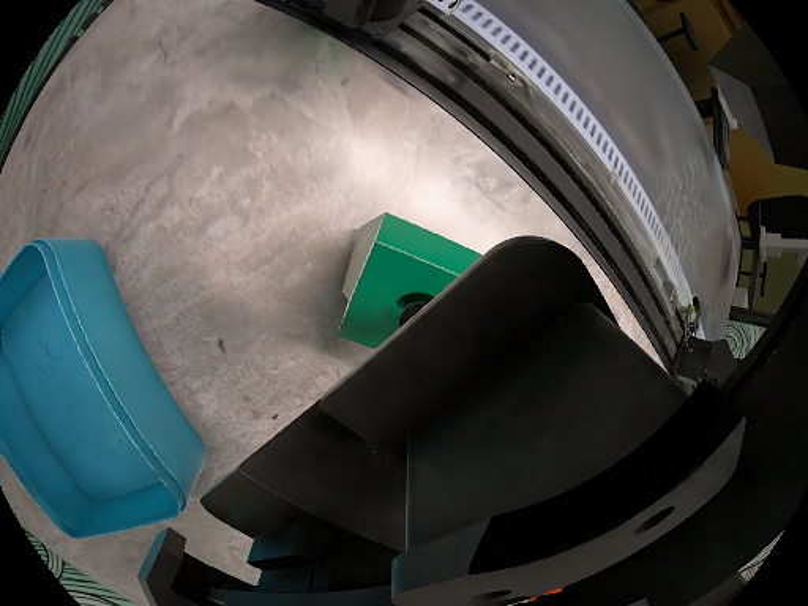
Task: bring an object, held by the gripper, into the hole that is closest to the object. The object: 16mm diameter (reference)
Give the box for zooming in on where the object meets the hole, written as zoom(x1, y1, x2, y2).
zoom(350, 230, 510, 390)
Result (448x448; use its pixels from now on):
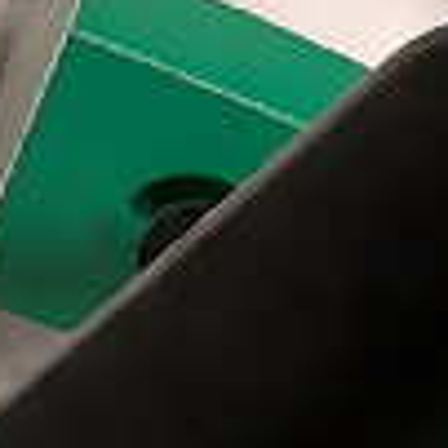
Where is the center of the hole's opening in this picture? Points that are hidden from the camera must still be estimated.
[191, 231]
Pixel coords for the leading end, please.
[193, 247]
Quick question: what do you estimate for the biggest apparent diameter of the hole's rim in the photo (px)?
144
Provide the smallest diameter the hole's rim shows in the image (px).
109
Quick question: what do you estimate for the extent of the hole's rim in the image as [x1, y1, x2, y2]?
[120, 173, 263, 282]
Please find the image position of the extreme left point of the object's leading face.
[138, 246]
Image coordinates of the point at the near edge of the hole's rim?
[195, 173]
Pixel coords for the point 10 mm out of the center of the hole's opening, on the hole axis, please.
[188, 281]
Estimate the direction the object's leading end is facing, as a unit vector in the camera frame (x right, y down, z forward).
[-0.01, -0.41, 0.91]
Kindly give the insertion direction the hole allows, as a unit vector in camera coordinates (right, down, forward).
[0.08, -0.63, 0.77]
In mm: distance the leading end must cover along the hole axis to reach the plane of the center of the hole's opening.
3.4 mm
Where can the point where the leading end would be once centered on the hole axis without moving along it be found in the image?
[190, 247]
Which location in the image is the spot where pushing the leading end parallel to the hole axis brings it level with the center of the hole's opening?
[194, 231]
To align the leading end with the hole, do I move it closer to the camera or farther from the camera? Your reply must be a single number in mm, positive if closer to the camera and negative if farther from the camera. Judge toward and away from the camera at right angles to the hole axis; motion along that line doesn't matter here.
0.0
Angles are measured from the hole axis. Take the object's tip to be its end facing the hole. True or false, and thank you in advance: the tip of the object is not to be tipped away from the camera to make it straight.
True
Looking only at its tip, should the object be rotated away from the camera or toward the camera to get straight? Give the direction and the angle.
Toward the camera, 15°
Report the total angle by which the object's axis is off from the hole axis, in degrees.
16
